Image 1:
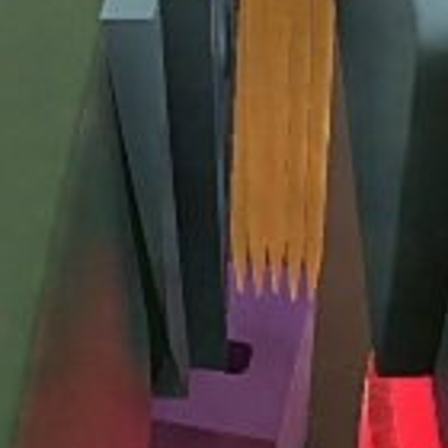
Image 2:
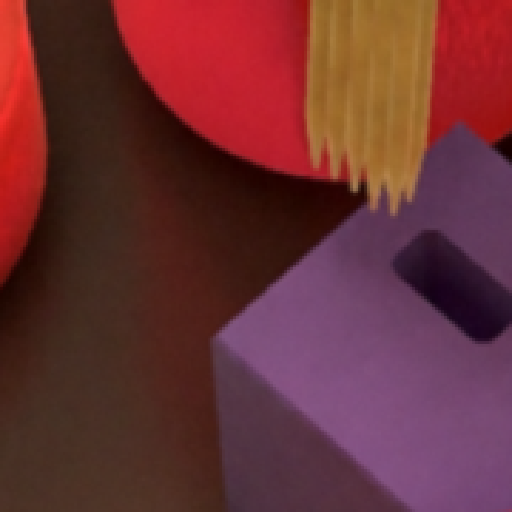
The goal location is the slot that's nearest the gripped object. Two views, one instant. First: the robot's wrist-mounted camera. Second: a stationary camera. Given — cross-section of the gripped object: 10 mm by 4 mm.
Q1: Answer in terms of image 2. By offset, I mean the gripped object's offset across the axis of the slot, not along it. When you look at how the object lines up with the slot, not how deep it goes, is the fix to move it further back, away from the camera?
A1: No

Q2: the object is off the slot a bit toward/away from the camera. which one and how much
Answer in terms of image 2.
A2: away, 4.0 mm

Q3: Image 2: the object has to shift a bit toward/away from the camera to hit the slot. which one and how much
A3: toward, 4.0 mm

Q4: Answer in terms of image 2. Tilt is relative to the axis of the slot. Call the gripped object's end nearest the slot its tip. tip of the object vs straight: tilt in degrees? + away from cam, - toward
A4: -3°

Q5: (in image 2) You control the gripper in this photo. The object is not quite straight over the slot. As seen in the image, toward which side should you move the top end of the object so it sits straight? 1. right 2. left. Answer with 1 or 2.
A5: 2

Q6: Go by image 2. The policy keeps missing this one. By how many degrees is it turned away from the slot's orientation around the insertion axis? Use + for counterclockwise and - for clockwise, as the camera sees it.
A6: 6°

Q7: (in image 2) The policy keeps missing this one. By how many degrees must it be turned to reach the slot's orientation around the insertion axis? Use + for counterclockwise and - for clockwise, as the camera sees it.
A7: -6°

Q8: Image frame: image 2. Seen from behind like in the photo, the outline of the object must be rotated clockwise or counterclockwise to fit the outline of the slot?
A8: clockwise

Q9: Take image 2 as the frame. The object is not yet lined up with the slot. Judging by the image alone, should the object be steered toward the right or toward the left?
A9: Toward the right
